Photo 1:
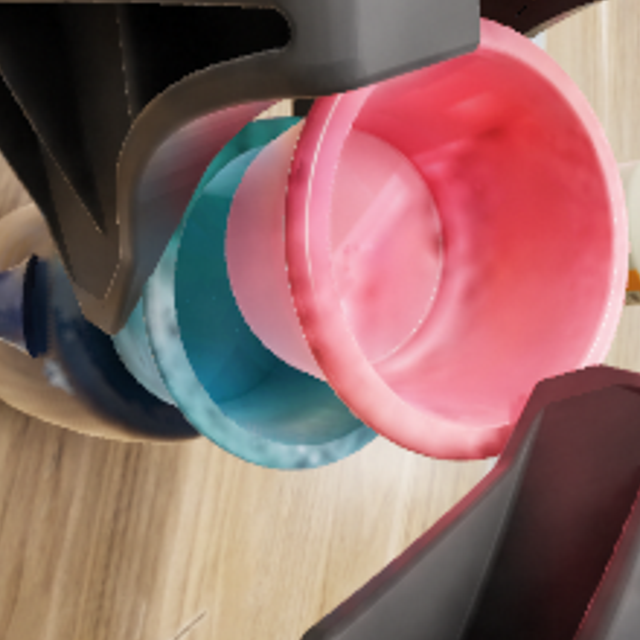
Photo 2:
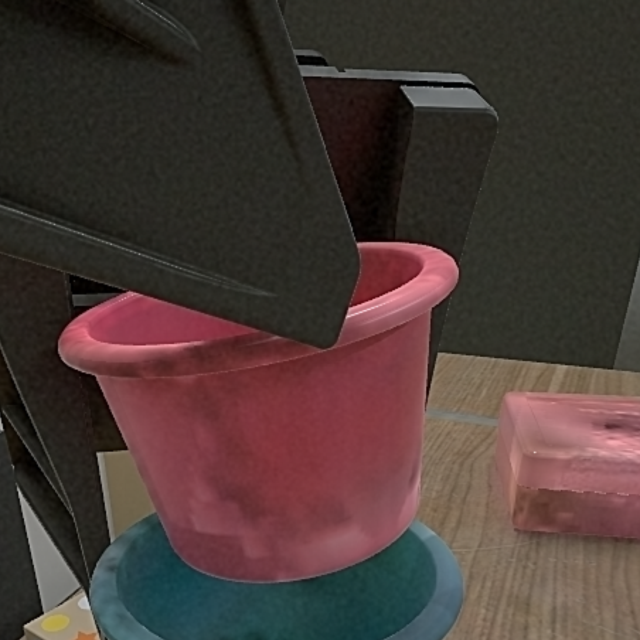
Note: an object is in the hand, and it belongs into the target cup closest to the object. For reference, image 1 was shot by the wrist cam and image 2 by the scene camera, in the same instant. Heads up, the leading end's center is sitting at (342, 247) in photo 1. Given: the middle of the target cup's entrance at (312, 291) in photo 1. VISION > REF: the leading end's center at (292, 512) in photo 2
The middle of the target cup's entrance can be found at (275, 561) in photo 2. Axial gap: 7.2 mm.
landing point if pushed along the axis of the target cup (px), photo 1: (320, 250)

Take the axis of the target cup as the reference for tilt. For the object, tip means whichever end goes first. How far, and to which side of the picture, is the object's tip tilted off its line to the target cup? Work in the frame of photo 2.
10° to the right
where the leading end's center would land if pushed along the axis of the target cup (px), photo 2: (292, 541)
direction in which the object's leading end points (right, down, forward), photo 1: [-0.48, 0.14, 0.87]
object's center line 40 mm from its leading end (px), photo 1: (471, 235)

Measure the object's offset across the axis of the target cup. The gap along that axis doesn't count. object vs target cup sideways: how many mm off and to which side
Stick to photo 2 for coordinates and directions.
3.6 mm, right
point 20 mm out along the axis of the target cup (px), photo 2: (274, 473)
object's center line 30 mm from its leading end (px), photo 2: (267, 376)

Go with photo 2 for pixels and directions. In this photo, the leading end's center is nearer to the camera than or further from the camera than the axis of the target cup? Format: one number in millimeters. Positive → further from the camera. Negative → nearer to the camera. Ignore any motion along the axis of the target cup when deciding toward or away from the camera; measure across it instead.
8.3

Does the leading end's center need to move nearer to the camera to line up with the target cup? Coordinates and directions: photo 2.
yes

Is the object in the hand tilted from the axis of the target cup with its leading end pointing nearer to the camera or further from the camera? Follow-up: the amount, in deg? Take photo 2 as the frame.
further, 1°

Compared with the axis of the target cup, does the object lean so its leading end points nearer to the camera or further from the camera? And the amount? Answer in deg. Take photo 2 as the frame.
further, 1°

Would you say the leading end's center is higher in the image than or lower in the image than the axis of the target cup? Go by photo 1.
higher

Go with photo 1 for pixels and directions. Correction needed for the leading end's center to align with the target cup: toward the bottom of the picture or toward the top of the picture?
down
